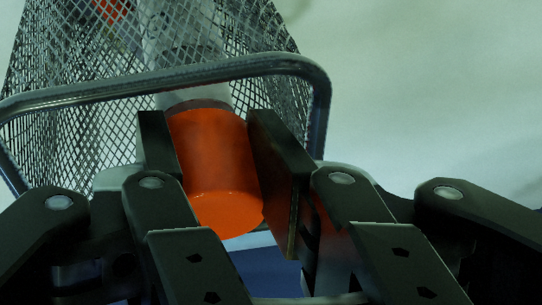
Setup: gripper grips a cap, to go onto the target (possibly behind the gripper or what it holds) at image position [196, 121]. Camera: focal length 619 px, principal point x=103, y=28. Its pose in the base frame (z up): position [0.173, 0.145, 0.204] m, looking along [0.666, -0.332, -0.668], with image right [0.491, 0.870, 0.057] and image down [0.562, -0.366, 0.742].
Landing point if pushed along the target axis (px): x=194, y=106
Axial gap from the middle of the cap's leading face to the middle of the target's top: 10.1 mm
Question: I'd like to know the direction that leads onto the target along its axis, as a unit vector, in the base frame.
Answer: [0.00, 0.00, -1.00]
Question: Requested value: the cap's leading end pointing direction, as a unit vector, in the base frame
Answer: [0.05, 0.00, -1.00]
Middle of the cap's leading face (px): x=199, y=136
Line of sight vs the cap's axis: 56°
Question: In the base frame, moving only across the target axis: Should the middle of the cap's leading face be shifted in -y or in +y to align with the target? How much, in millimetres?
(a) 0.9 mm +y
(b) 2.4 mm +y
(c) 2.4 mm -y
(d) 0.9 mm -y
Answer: c
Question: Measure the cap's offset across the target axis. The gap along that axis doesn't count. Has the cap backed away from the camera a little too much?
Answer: No
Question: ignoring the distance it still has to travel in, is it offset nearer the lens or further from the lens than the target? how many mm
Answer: nearer the lens, 7.8 mm
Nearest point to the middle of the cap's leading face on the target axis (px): x=202, y=150
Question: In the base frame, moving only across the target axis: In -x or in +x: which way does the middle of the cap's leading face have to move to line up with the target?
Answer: +x
